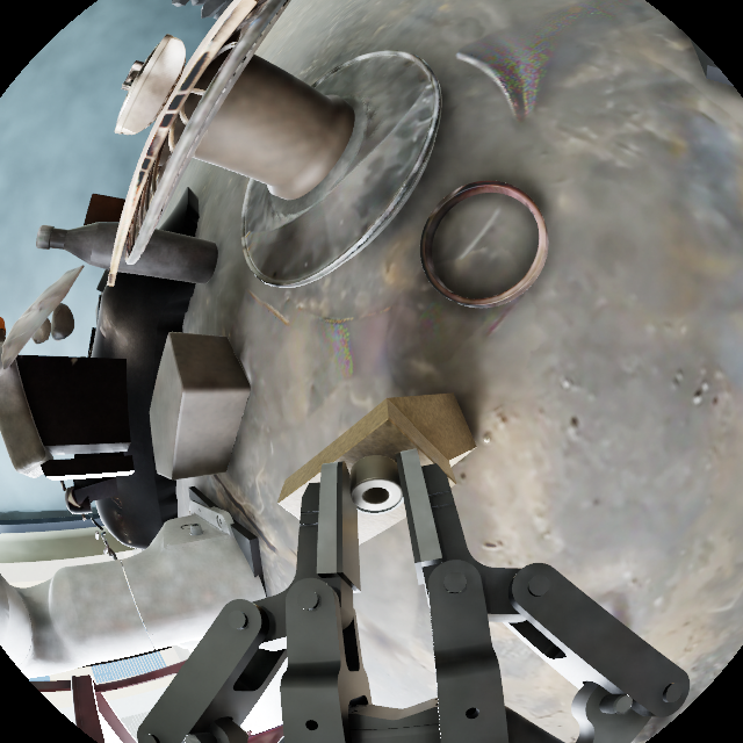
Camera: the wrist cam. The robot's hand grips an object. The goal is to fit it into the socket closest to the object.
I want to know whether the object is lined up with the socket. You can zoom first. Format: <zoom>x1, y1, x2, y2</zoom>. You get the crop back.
<zoom>270, 340, 460, 530</zoom>
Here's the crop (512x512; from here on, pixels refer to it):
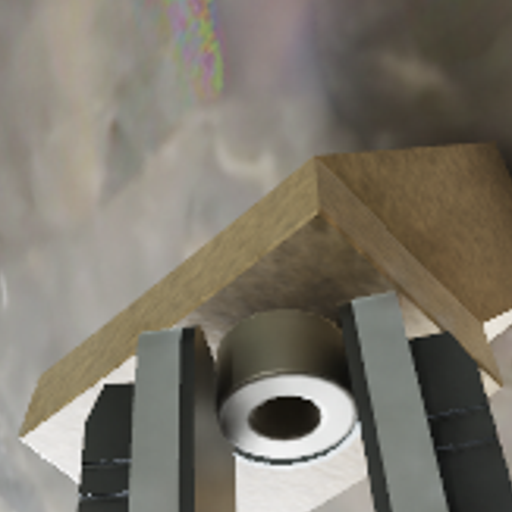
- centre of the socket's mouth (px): [281, 410]
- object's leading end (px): [282, 354]
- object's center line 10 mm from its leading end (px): [287, 414]
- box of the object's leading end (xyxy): [215, 307, 349, 396]
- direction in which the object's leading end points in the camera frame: [-0.05, -0.49, 0.87]
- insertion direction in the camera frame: [0.00, -0.33, 0.94]
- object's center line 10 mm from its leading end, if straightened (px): [282, 404]
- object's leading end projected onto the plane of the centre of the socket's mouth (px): [282, 340]
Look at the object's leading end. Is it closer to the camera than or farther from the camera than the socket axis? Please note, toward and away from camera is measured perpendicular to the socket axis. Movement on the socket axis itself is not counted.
closer
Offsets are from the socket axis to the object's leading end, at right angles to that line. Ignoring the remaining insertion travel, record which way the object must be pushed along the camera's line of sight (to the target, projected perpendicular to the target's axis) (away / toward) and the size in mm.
Away, 12 mm
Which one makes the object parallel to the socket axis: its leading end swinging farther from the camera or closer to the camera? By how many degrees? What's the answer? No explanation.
farther, 10 degrees
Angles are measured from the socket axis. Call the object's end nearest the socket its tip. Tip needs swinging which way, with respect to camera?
Away from the camera.
